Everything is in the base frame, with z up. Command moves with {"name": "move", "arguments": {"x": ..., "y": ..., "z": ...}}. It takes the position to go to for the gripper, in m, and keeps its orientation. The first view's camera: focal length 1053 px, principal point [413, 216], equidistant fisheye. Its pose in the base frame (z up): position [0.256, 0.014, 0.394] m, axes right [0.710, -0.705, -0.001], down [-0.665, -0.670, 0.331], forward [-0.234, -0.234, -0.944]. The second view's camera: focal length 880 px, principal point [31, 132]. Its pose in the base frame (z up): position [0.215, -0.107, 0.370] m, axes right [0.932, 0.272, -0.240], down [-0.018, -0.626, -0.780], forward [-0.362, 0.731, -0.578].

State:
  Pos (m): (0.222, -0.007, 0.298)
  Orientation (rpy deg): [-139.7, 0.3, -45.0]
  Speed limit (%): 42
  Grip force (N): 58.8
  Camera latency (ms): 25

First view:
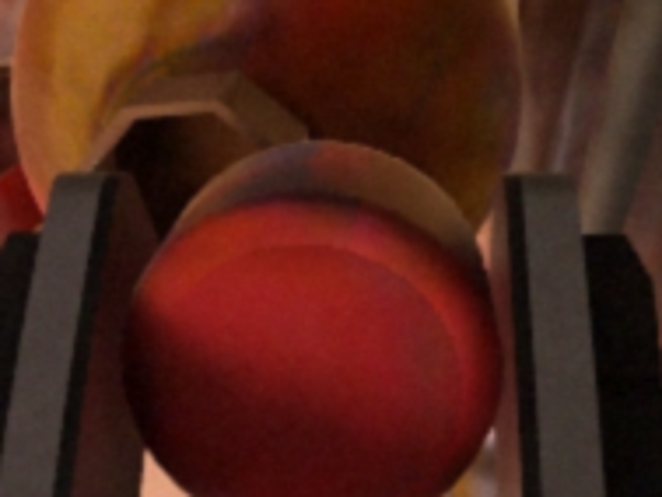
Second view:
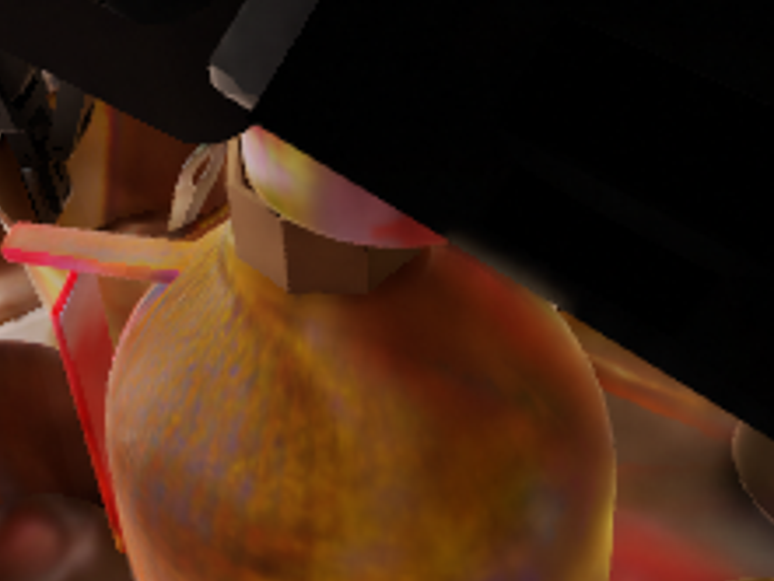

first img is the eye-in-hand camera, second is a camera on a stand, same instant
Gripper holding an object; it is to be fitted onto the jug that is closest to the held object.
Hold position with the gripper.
{"name": "move", "arguments": {"x": 0.222, "y": -0.007, "z": 0.298}}
